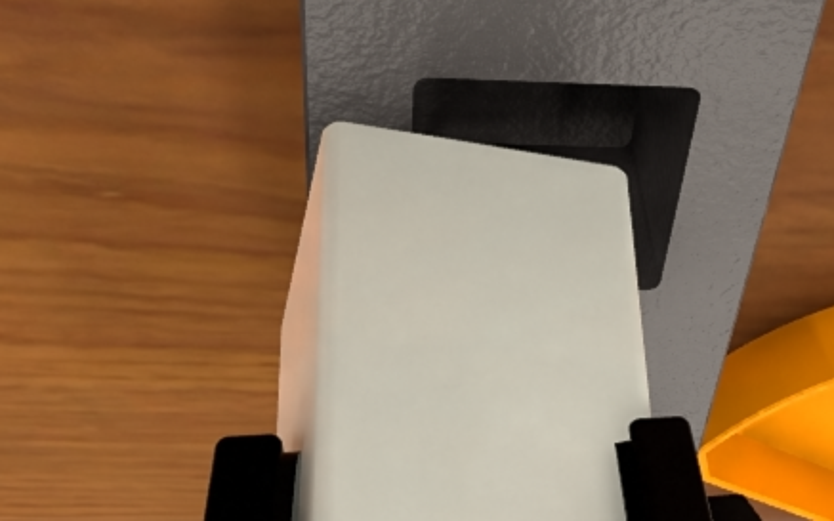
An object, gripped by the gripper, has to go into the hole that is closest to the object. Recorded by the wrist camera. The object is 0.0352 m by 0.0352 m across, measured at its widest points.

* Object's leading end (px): (448, 250)
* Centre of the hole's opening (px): (546, 192)
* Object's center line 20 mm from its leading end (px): (451, 379)
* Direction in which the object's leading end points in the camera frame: [-0.10, -0.63, 0.77]
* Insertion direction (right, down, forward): [-0.10, -0.62, 0.78]
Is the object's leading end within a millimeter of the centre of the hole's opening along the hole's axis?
No
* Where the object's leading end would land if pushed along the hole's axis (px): (447, 182)
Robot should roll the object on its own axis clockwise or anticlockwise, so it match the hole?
anticlockwise
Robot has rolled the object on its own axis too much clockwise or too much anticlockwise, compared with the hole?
clockwise
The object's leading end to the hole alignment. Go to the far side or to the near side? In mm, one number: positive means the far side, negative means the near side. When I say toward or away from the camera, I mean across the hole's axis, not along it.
3.0
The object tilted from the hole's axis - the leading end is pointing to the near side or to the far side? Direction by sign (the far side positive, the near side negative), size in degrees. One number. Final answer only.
-1
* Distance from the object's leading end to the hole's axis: 13.3 mm
